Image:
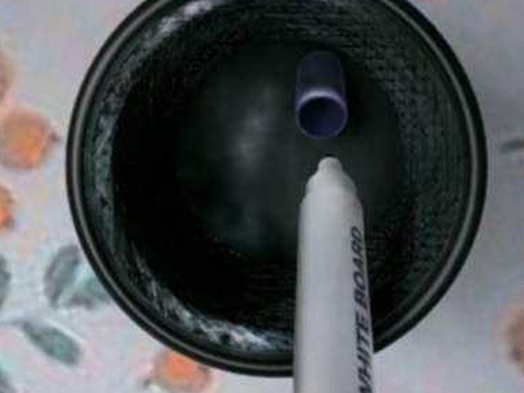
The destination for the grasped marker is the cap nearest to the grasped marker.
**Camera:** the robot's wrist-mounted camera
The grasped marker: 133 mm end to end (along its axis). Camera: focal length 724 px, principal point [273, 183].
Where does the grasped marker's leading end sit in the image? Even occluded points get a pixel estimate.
[329, 155]

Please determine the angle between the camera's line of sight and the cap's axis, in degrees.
32°

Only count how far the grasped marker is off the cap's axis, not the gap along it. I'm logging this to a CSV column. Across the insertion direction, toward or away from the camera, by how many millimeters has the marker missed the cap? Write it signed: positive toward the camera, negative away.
2

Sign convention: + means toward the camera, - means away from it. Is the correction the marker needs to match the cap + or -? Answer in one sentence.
The correction is -.

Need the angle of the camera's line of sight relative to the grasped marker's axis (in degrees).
32°

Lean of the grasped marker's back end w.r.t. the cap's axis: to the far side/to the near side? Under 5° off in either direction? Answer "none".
none

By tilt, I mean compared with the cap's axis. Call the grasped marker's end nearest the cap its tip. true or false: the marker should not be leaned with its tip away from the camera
true

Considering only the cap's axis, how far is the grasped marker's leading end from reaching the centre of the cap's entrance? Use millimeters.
23 mm

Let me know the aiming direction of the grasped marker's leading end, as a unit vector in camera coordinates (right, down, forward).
[0.05, -0.56, 0.82]

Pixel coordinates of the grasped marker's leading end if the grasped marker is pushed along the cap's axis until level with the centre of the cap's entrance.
[327, 111]

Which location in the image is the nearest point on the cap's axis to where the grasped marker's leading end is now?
[322, 161]

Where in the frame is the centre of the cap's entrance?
[321, 117]

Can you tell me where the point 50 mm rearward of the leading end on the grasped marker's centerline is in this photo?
[331, 276]
